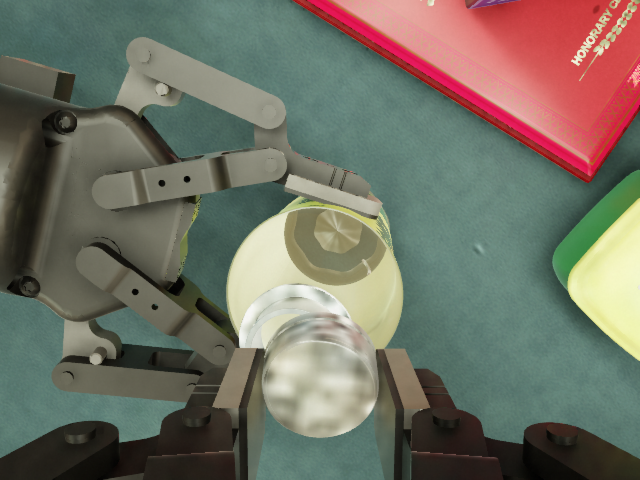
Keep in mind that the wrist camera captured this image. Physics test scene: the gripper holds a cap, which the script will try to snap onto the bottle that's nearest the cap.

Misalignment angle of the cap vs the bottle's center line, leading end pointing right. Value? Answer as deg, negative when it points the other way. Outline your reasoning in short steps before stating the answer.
Leading end at [320, 362]
10 mm back along its center line: [320, 384]
If it were straight, that would be at [317, 378]
The difference has a component of 4.6 px right
At about 4.31 px/mm, that's 4.6 / 4.31 = 1.1 mm
Its tail end leans asin(1.1 / 10) = 6° that way, so its leading end points left
=> -6
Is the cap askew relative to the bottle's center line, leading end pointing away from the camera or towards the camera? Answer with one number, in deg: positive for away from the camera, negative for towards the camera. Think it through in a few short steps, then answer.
If it were straight, the cap would be seen about 21° from end-on
It's seen about 30° from end-on
Its tail end leans 30 - 21 = 9° away from the camera, so its leading end points towards the camera
=> -9
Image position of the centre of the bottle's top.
[292, 355]
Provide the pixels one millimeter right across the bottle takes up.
3.9
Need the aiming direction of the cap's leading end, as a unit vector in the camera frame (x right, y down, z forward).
[0.00, -0.34, 0.94]
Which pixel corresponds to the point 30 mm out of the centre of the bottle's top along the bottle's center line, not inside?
[275, 404]
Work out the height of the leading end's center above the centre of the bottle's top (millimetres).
4.8
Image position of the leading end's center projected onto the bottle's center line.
[289, 361]
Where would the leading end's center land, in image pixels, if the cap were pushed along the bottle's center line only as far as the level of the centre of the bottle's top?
[321, 356]
